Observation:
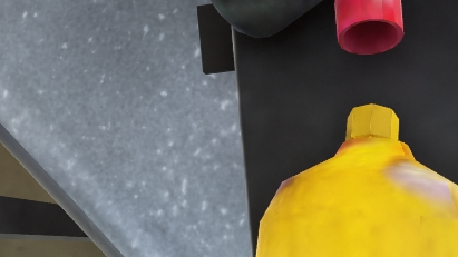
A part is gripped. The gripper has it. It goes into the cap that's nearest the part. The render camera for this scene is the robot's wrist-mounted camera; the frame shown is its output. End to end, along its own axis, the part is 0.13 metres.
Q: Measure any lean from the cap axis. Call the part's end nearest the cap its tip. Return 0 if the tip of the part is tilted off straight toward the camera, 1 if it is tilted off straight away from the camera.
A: 1
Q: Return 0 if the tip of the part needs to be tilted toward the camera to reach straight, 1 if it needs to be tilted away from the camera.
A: 0
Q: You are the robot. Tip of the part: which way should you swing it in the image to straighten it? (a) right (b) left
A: b
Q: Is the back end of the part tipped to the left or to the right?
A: left
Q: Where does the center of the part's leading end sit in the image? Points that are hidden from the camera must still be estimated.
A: [373, 119]
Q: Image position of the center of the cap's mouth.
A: [370, 37]
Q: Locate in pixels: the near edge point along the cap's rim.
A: [369, 20]
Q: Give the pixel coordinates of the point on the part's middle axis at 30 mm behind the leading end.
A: [366, 215]
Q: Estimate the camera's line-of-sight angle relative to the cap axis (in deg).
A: 62°
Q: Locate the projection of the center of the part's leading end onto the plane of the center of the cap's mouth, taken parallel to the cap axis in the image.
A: [368, 34]
